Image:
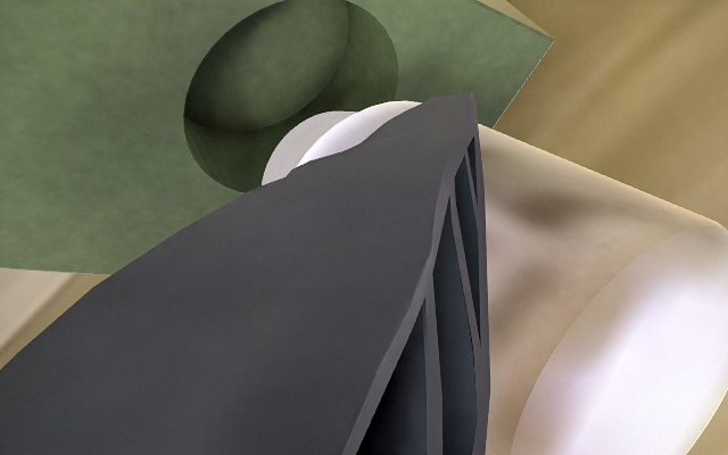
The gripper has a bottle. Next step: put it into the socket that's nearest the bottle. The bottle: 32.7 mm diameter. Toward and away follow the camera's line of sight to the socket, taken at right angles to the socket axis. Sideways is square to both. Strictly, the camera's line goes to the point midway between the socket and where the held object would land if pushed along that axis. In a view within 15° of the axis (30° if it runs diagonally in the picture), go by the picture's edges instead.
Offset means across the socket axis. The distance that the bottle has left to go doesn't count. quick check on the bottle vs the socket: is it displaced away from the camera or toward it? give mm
away from the camera, 1.2 mm
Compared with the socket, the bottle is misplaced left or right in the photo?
Left
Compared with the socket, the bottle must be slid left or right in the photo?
Right
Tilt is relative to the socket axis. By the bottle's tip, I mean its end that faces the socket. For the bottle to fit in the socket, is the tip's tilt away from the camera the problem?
Yes
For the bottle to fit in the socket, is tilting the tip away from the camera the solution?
No
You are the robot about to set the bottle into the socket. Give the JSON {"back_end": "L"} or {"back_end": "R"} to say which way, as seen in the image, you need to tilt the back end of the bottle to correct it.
{"back_end": "L"}
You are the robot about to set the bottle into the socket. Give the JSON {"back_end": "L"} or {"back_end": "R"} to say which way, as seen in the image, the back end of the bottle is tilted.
{"back_end": "R"}
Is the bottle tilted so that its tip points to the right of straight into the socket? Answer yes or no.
no
